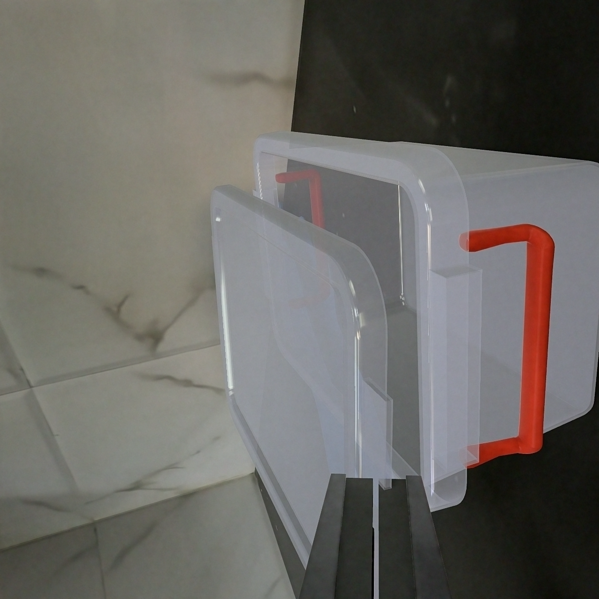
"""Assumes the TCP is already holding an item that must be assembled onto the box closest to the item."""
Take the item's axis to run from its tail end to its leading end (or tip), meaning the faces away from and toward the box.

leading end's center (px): [282, 364]
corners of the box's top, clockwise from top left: [244, 133], [444, 162], [447, 552], [269, 342]
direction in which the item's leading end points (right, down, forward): [0.94, -0.14, 0.30]
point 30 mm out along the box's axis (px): [262, 302]

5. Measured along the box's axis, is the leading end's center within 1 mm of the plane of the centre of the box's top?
no
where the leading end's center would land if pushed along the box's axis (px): [341, 349]
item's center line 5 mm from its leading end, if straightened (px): [271, 367]

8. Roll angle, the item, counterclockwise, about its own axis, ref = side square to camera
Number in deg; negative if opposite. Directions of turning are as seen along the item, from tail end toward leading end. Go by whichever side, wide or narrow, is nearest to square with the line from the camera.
-26

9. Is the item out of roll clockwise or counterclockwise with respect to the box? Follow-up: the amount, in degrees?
counterclockwise, 1 deg

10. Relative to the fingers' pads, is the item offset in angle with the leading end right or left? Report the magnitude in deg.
right, 63 deg

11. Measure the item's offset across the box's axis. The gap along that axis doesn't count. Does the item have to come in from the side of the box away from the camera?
No

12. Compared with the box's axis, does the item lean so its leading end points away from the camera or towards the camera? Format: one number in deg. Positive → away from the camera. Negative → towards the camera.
1

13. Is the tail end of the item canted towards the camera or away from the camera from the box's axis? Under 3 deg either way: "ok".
ok

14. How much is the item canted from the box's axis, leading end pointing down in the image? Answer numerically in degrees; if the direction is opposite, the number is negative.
4
